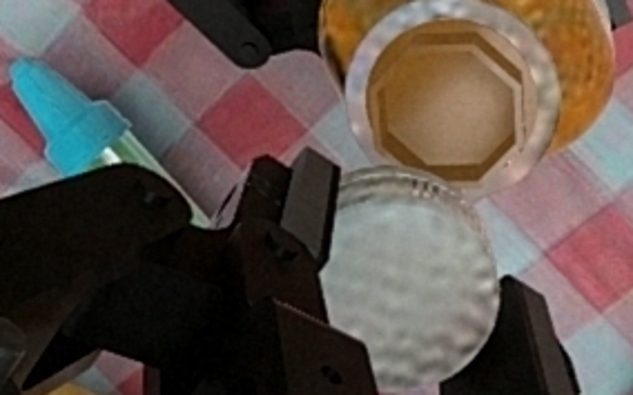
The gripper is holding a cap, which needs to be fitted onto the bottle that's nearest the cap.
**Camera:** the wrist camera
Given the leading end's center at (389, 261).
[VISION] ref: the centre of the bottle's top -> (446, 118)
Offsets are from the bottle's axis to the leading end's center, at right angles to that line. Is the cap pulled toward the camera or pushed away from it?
pushed
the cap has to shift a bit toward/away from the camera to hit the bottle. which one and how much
toward, 19.7 mm
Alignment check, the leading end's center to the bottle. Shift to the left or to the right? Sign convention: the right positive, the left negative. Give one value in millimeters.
2.9
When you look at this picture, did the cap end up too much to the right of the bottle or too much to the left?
left
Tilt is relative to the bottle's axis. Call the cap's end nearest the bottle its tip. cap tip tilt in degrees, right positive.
-7.9
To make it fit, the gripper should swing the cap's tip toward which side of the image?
Right
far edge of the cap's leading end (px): (364, 350)
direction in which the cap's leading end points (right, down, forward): [0.05, -0.27, 0.96]
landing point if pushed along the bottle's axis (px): (405, 207)
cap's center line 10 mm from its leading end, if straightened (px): (381, 288)
